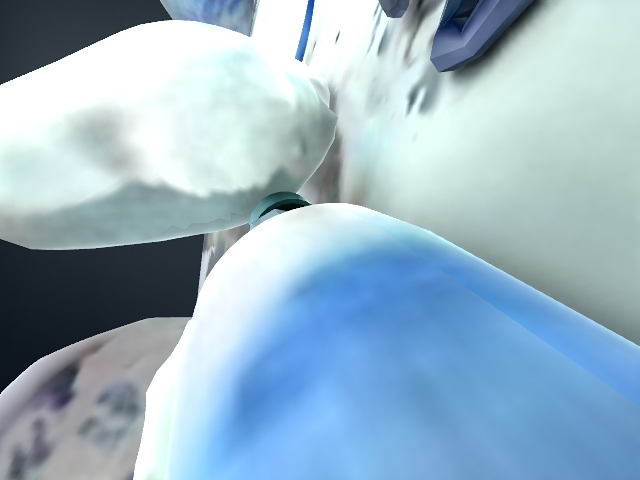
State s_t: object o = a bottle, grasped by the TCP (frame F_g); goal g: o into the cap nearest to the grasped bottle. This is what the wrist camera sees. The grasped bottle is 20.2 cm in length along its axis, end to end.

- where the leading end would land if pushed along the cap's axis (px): [277, 237]
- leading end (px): [278, 239]
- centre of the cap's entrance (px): [290, 235]
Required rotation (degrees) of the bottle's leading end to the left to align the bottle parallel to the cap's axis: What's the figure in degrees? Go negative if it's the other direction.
1
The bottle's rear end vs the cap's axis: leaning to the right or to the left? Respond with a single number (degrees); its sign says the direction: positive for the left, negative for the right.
1
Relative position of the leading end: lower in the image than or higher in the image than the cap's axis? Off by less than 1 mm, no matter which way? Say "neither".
neither
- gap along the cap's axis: 3.0 mm
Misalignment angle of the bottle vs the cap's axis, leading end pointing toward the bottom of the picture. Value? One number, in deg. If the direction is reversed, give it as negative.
-1
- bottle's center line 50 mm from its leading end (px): [317, 310]
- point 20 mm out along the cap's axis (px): [304, 254]
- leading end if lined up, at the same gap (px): [292, 237]
